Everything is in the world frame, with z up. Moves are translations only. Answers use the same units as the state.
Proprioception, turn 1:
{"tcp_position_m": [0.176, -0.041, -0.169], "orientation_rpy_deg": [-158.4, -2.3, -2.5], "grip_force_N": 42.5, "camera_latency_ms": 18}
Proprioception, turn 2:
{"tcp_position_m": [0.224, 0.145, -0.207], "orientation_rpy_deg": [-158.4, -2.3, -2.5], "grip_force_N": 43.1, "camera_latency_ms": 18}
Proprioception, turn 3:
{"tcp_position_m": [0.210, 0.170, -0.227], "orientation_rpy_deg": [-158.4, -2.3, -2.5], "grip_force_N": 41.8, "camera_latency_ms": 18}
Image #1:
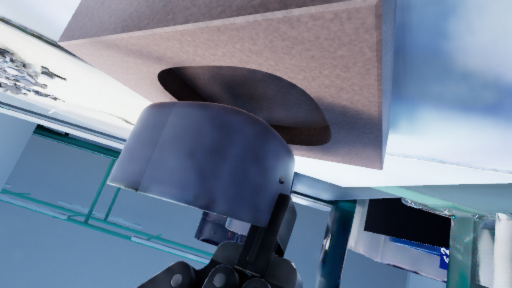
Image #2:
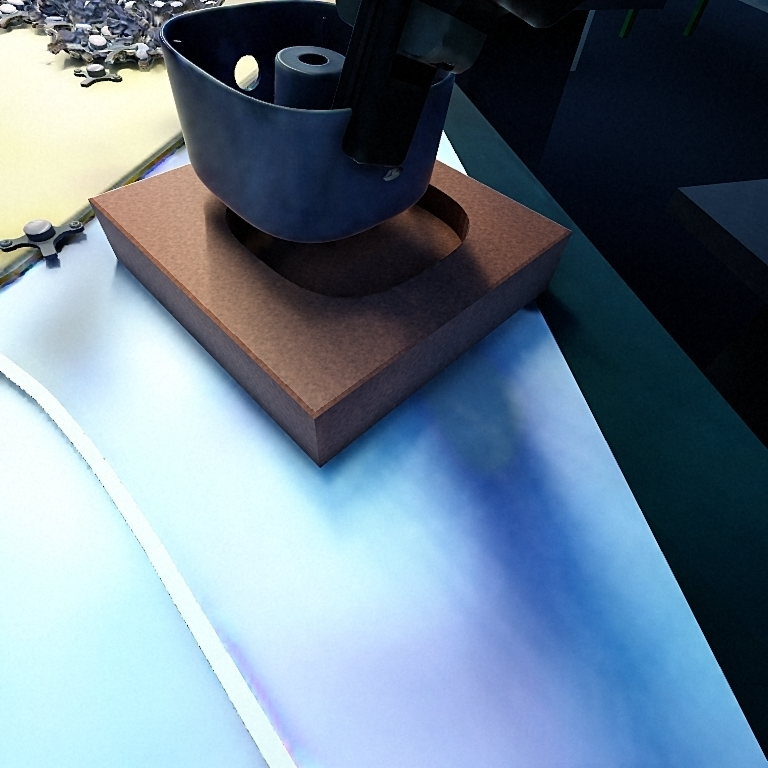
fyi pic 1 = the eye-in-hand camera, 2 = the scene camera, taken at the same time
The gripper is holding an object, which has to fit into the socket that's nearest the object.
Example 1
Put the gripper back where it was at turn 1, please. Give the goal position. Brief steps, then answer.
Now at [0.210, 0.170, -0.227]
Move by [-0.034, -0.211, 0.058]
x: 0.210 - 0.034 = 0.176
y: 0.170 - 0.211 = -0.041
z: -0.227 + 0.058 = -0.169
So: [0.176, -0.041, -0.169]
